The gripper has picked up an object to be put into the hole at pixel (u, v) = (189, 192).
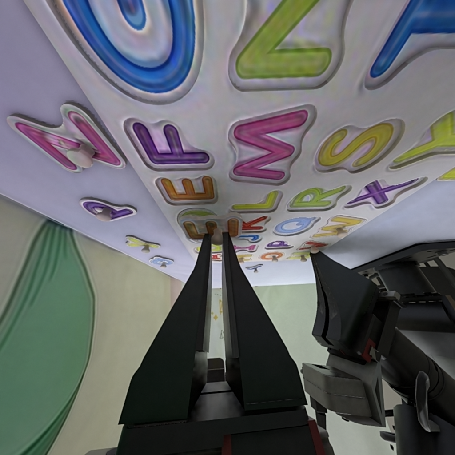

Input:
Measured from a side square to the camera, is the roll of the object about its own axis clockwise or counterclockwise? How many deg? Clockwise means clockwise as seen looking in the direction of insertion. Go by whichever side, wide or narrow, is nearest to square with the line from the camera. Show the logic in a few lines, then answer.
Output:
Across its leading end, its midline runs from (183, 227) to (241, 224)
Square to the camera, that would run from (182, 225) to (241, 226)
So it's rolled about 8° counterclockwise
Answer: Counterclockwise, 8°
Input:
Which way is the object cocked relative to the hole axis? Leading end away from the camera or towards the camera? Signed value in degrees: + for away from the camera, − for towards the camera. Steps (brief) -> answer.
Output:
If it were straight, the object would be seen about 59° from end-on
It's seen about 56° from end-on
Its rear end leans 59 - 56 = 3° towards the camera, so its leading end points away from the camera
Answer: +3
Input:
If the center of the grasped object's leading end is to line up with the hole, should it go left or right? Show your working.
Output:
Leading end at (212, 226), hole at (189, 192)
Gap along the axis ≈ 27.2 mm
Pushed straight in, it lands at (213, 199)
Its miss has a component of 24.4 px right
Scale that way ≈ 1.22 px/mm
Offset = 24.4 / 1.22 = 20.0 mm
Answer: Left
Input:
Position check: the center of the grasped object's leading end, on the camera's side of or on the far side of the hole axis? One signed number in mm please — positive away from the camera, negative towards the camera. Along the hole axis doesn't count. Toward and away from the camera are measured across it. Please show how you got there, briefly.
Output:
Leading end at (212, 226), hole at (189, 192)
Gap along the axis ≈ 27.2 mm
Pushed straight in, it lands at (213, 199)
Its miss has a component of 3.7 px away from the camera
Scale that way ≈ 0.83 px/mm
Offset = 3.7 / 0.83 = 4.5 mm
Answer: +4.5
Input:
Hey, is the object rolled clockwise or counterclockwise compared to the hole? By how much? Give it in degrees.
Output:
0°
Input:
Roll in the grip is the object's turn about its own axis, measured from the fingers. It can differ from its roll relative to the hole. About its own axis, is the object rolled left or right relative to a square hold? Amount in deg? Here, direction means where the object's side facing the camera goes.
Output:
Left, 7°
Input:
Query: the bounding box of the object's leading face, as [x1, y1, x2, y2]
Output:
[179, 212, 242, 237]
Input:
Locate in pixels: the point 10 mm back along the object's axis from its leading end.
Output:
(212, 237)
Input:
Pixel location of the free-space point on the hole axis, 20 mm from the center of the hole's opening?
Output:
(186, 212)
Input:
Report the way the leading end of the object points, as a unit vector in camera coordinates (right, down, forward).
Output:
[-0.04, -0.83, 0.55]
